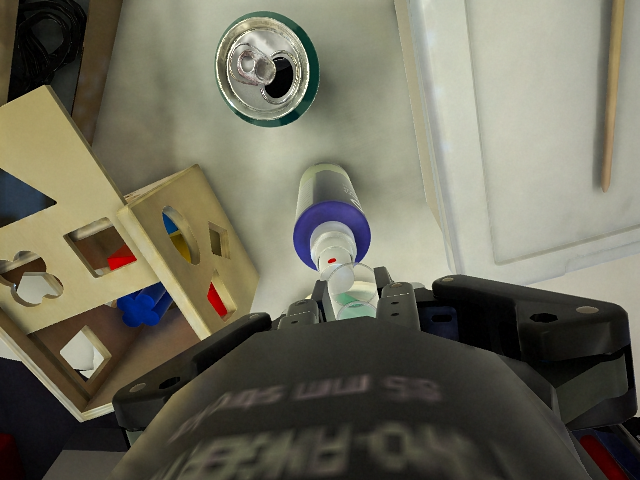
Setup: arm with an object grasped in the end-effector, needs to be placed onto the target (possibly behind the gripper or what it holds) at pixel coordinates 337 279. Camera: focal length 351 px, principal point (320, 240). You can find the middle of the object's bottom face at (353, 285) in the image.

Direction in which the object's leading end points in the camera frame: [0.01, -0.36, 0.93]
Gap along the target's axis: 1 mm
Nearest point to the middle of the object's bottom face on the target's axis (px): (337, 280)
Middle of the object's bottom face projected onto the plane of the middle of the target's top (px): (352, 284)
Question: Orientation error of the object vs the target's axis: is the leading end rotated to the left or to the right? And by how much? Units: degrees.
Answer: 1° right
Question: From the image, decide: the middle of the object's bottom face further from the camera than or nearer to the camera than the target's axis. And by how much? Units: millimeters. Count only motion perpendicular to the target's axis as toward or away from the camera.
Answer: 4 mm further
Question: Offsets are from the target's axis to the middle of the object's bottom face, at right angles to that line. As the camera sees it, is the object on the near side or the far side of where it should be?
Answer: the far side
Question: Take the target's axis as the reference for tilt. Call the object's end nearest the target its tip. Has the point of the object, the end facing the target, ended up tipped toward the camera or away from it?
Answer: Away from it
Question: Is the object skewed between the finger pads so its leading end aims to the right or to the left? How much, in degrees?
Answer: 2° left
